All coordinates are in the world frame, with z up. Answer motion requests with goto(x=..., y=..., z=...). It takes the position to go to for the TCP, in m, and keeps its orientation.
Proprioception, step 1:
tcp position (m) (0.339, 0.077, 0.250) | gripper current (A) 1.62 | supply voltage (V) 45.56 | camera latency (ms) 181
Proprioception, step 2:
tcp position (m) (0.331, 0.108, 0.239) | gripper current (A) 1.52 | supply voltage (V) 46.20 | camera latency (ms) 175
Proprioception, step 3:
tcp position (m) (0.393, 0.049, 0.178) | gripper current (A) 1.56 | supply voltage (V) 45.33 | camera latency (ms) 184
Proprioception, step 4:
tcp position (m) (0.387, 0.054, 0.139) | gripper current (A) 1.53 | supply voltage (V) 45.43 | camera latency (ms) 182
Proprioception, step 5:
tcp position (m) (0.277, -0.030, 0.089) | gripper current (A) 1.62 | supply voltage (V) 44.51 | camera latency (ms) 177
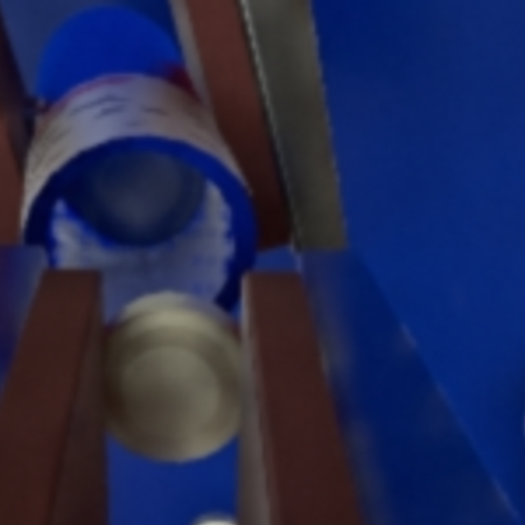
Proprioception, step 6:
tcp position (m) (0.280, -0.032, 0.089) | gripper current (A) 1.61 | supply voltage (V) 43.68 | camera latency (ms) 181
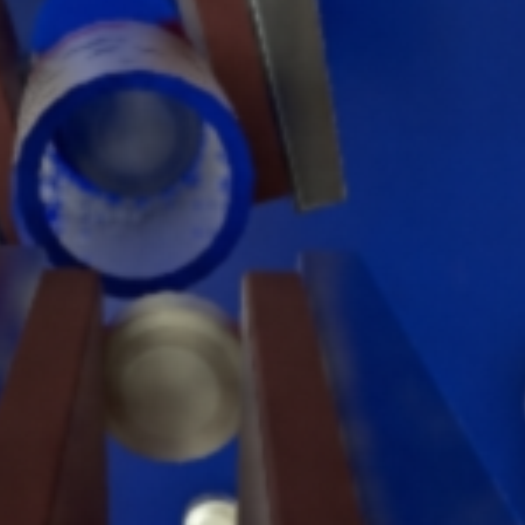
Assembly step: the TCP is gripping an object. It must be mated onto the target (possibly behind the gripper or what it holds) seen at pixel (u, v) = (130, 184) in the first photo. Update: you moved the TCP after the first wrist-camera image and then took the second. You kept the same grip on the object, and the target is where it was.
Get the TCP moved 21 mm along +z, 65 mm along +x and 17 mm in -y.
goto(x=0.345, y=-0.049, z=0.110)
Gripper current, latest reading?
1.61 A
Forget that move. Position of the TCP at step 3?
(0.393, 0.049, 0.178)
